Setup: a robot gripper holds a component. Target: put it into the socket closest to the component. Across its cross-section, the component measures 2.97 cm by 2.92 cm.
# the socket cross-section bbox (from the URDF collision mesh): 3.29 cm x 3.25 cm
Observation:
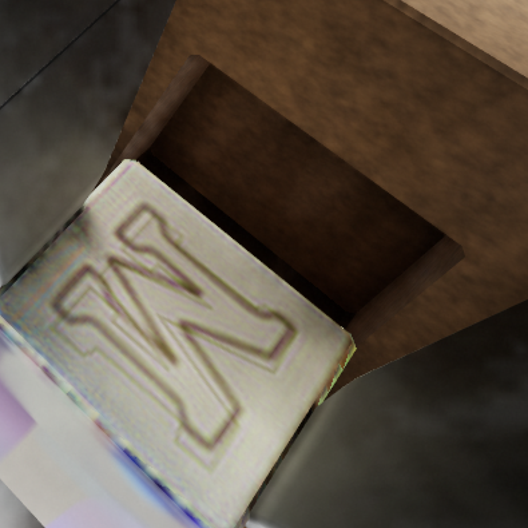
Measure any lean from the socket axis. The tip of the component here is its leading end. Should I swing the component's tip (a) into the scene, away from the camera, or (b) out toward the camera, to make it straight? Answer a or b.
a
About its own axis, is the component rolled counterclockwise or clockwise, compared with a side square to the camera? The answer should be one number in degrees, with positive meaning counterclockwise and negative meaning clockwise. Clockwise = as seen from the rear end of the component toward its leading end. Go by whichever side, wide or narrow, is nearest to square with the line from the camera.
-3
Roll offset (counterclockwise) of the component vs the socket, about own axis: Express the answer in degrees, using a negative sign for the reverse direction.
-1
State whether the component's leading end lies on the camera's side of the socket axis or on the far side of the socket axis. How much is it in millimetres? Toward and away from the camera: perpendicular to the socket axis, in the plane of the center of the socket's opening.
10.2 mm to the far side
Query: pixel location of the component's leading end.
(188, 291)
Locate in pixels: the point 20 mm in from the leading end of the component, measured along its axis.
(100, 399)
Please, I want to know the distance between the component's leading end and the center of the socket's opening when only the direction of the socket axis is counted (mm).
5.5
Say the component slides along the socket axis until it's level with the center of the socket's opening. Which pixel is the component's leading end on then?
(207, 269)
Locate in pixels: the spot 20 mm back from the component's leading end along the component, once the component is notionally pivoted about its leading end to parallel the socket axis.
(105, 384)
